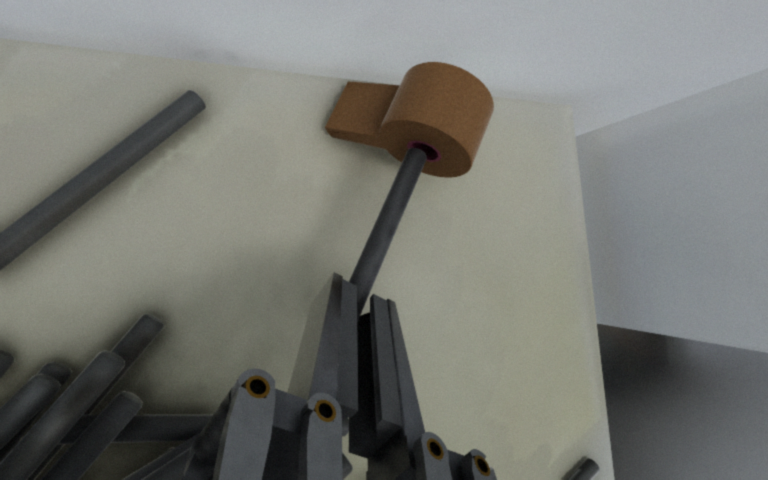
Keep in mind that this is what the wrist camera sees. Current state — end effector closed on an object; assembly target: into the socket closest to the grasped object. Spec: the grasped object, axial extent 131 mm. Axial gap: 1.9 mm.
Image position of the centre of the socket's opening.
(423, 151)
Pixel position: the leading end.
(417, 152)
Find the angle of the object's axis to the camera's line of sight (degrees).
59.5°
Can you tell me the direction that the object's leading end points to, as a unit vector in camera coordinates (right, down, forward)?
[0.38, -0.88, 0.28]
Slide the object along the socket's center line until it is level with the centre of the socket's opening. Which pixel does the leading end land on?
(419, 149)
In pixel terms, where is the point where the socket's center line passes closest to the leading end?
(422, 154)
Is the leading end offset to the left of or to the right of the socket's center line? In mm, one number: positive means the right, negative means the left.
-3
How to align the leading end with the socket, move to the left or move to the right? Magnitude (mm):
right, 3 mm
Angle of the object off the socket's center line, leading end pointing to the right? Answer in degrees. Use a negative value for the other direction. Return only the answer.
0.0
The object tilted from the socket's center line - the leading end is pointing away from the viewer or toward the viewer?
away
